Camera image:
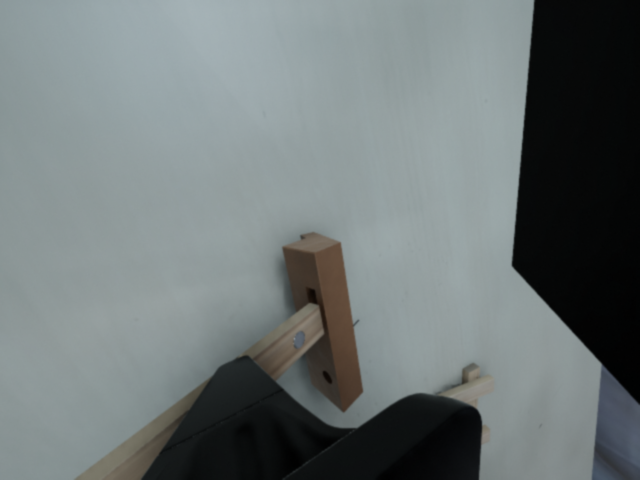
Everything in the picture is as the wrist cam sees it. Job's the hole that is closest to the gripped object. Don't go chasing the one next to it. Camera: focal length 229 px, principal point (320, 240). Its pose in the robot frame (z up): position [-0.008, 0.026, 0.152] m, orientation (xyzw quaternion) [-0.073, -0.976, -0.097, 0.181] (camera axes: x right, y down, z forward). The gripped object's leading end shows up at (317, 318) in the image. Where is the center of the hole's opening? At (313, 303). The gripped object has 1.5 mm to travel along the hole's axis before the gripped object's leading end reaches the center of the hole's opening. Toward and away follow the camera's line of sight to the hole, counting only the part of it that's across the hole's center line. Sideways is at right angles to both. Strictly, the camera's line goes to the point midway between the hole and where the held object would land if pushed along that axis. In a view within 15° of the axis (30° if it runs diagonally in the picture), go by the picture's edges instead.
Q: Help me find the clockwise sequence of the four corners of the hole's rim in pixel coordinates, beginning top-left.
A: (305, 286), (314, 290), (320, 321), (311, 316)

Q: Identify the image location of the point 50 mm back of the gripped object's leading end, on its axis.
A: (237, 387)

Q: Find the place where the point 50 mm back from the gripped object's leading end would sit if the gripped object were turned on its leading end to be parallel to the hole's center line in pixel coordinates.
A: (226, 376)

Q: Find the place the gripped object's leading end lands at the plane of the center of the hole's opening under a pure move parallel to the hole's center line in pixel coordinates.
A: (319, 316)

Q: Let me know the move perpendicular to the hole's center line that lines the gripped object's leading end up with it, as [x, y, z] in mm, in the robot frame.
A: [1.6, -6.9, -3.3]

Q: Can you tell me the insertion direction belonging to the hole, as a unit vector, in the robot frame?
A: [-0.94, -0.06, -0.33]

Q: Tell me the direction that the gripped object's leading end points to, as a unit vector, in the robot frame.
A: [-0.86, -0.05, -0.50]

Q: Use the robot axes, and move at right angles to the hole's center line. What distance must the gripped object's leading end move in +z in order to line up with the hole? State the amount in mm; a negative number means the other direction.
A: -3.3

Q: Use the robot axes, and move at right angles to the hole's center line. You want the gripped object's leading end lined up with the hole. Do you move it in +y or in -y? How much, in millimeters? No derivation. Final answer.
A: -y, 6.9 mm

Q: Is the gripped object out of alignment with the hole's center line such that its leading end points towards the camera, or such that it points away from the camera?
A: Away

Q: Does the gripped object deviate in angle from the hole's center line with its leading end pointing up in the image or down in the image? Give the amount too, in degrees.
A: Up, 6°

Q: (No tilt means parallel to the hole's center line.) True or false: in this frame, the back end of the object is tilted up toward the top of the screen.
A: False

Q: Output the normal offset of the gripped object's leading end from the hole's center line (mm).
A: 7.8 mm
